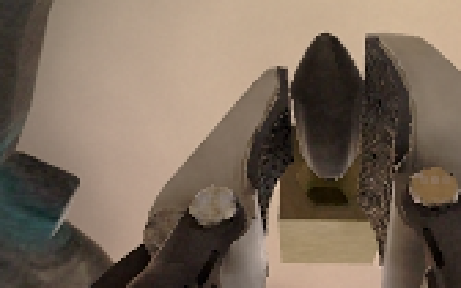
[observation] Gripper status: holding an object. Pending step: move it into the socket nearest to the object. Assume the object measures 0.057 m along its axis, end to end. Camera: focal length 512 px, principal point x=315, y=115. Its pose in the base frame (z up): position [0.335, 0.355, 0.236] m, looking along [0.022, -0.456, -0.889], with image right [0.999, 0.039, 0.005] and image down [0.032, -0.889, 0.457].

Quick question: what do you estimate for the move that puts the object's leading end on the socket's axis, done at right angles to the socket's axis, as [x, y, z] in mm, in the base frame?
[0.0, 0.3, -0.5]
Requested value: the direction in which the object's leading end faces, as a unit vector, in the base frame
[0.08, -0.92, -0.37]
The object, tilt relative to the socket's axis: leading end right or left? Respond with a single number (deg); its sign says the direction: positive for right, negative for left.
+5.7
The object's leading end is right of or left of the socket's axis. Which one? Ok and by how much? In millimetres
0 mm
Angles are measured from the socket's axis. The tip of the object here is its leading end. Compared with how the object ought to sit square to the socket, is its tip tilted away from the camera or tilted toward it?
Toward it
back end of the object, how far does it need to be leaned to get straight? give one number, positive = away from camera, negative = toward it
-8.4°
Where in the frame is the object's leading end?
x=330, y=174
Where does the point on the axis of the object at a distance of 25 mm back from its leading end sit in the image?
x=328, y=124
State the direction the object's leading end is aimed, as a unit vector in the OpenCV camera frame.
[0.04, 0.65, 0.76]
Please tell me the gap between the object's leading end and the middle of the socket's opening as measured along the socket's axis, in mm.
3
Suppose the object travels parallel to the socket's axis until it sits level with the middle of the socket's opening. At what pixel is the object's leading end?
x=330, y=178
